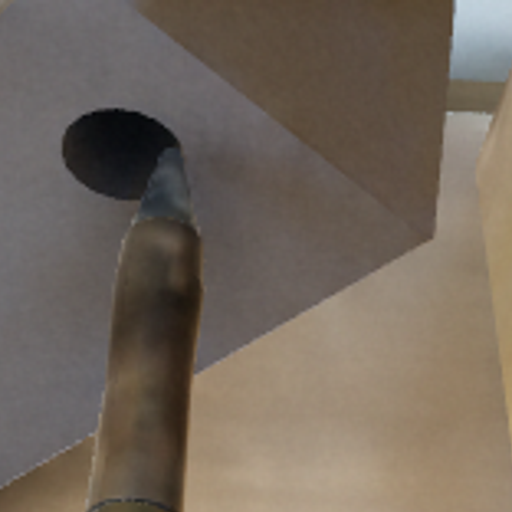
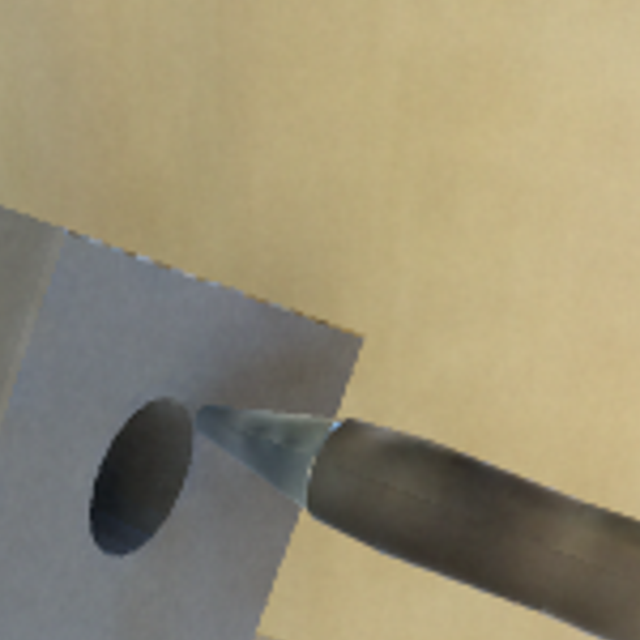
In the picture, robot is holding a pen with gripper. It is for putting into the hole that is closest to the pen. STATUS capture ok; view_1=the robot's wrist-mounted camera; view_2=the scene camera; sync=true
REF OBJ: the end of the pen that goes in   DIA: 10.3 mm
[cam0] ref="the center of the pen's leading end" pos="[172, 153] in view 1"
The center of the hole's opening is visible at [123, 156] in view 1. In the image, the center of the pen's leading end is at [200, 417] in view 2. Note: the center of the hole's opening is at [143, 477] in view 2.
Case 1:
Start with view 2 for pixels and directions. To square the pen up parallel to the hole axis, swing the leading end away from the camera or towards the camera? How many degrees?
Away, 5°
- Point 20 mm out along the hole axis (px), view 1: [96, 285]
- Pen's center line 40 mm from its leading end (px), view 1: [145, 443]
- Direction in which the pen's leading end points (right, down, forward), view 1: [0.09, -0.91, 0.41]
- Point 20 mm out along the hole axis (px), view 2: [337, 562]
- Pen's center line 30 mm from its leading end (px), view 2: [519, 539]
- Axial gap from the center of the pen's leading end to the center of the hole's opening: 2 mm
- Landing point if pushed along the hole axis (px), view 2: [181, 409]
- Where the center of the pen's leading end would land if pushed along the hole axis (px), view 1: [174, 140]
